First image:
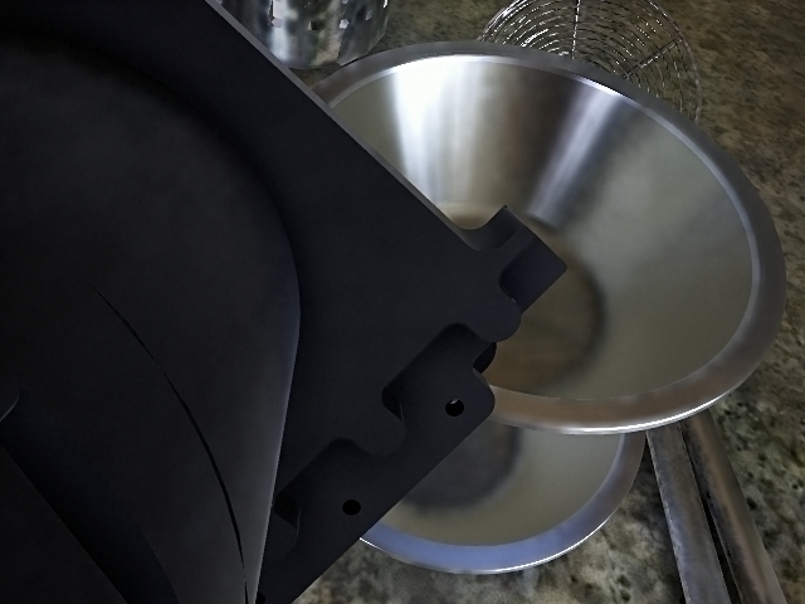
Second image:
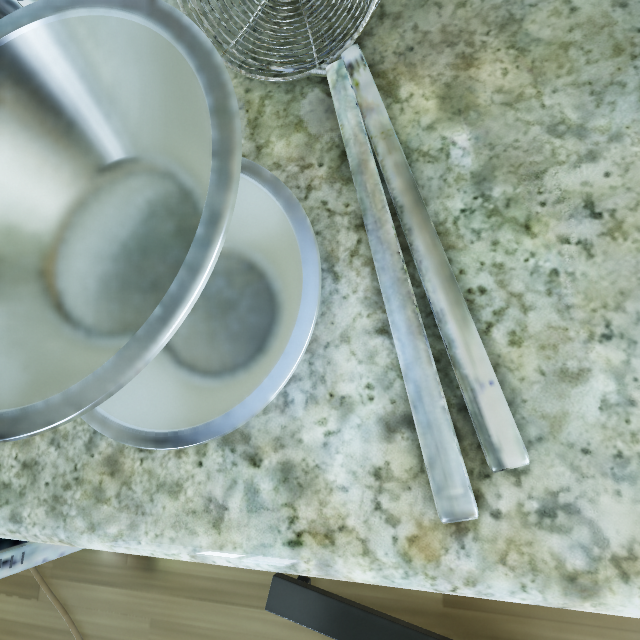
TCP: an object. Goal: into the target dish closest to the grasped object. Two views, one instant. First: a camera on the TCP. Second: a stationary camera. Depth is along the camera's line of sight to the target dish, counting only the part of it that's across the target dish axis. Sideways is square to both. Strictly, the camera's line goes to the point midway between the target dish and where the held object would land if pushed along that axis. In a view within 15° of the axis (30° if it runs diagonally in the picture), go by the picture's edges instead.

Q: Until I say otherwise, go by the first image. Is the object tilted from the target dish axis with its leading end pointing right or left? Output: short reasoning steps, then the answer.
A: Leading end at x=487, y=300
30 mm back along its center line: x=512, y=238
If it were straight, that would be at x=515, y=239
The difference has a component of 2.9 px left
At about 3.47 px/mm, that's 2.9 / 3.47 = 0.8 mm
Its rear end leans asin(0.8 / 30) = 2° that way, so its leading end points right
Answer: Right
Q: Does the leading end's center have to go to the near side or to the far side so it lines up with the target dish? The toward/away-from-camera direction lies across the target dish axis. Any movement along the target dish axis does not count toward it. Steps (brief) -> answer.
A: The first image: leading end at x=487, y=300, target dish at x=456, y=366
The second image: leading end at x=129, y=251, target dish at x=170, y=289
Let g be the gap along the axis, d the offset away from the first image's camera, and s the offset to the right in the first image
s ≈ 0.5 mm
In the first image it looks 23.6 mm out along the axis: 0.57 g + 0.82 d = 23.6
In the second image it looks -6.4 mm across the axis (down is positive): -0.97 d - 0.25 s = -6.4
Solving: g = 32.1 mm, d = 6.5 mm
Answer: Near side
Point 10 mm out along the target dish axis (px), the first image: x=463, y=351
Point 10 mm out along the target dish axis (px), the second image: x=157, y=283
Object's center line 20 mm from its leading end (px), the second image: x=90, y=231
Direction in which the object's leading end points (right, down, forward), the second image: [0.28, 0.21, 0.94]
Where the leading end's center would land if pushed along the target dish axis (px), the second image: x=174, y=276
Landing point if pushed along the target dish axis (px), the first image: x=463, y=353
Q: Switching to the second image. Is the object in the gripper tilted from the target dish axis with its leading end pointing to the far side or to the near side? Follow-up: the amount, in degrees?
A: 2 deg to the near side
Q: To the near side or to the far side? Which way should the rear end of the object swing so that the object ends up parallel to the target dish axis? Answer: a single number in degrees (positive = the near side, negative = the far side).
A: 2
